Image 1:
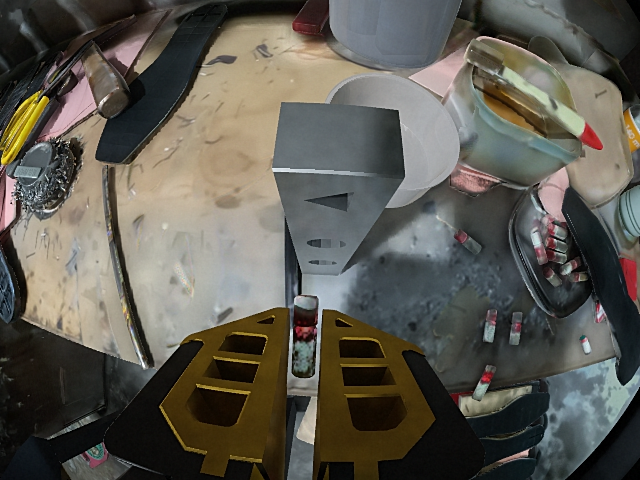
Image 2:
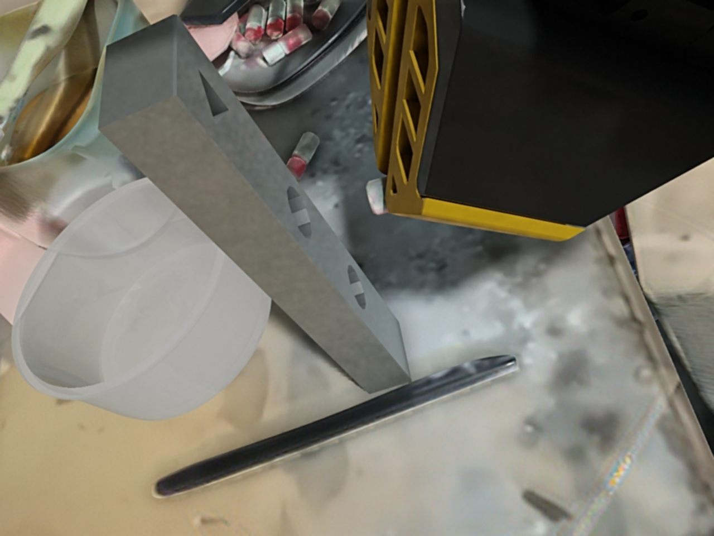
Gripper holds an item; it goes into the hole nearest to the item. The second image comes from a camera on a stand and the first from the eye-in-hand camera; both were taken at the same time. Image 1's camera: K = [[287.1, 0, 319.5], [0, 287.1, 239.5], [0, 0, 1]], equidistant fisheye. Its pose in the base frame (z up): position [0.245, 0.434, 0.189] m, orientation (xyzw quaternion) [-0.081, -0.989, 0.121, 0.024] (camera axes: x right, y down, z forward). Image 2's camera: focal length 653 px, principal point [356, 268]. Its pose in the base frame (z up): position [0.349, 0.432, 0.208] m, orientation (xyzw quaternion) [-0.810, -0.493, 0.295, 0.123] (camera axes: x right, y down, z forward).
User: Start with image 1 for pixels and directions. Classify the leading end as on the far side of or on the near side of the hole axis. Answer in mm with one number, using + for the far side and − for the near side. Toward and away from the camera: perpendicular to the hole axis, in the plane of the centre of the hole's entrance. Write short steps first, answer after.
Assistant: Image 1: leading end at [306, 295], hole at [326, 243]
Image 2: leading end at [369, 199], hole at [299, 212]
Let g be the gap along the axis, d the offset away from image 1's camera, and s the offset to the right in image 1
s ≈ -5.9 mm
In image 1 it looks 17.7 mm out along the axis: 0.97 g + 0.23 d + 0.01 s = 17.7
In image 2 it looks 2.9 mm across the axis (down is positive): 0.66 d - 0.75 s = 2.9
Solving: g = 18.9 mm, d = -2.3 mm
Answer: -2.3
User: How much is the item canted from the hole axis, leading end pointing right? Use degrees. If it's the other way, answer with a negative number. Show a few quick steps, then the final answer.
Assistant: Leading end at [306, 295]
20 mm back along its center line: [304, 352]
If it were straight, that would be at [304, 354]
The difference has a component of 0.2 px left
At about 2.96 px/mm, that's 0.2 / 2.96 = 0.1 mm
Its rear end leans asin(0.1 / 20) = 0° that way
Answer: 0
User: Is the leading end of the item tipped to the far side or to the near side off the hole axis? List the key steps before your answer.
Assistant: If it were straight, the item would be seen about 87° from end-on
It's seen about 95° from end-on
Its rear end leans 95 - 87 = 8° to the far side, so its leading end points to the near side
Answer: near side
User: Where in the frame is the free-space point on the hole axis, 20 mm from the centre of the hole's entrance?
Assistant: [324, 300]
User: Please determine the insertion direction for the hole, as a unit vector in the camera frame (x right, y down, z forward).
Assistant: [0.04, -0.97, 0.24]
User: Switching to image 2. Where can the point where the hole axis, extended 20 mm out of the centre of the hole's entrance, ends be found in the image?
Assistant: [373, 184]
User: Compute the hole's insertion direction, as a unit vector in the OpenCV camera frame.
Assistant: [-0.92, 0.32, 0.21]
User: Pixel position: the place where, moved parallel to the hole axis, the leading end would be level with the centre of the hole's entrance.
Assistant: [298, 225]
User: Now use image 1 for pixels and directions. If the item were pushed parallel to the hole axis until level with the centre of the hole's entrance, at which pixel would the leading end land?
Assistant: [309, 241]
